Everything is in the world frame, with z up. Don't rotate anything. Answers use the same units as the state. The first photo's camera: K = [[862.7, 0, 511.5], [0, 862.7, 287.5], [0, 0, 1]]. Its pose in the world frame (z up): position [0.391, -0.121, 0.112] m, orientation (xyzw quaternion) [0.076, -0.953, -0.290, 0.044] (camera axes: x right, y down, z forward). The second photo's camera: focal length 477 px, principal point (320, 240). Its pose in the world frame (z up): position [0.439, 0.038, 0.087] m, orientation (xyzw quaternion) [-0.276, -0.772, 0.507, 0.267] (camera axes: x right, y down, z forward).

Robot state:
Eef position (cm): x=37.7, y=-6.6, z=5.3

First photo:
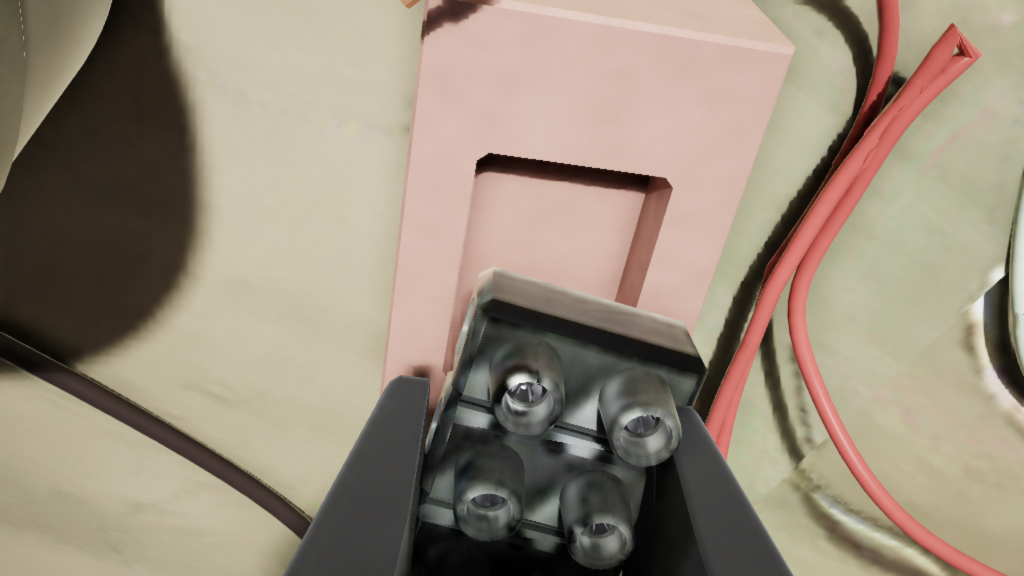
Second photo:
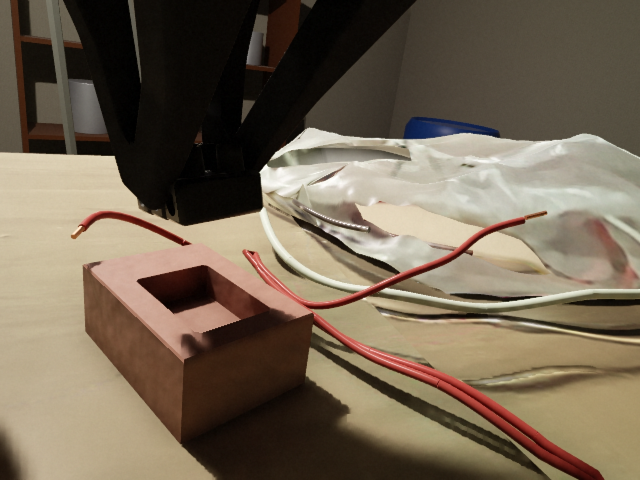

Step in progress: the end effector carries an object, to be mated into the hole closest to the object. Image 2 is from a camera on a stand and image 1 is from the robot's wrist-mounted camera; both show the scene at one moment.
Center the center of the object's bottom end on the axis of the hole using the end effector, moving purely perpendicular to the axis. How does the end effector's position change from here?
x=-0.3, y=-0.1, z=0.0
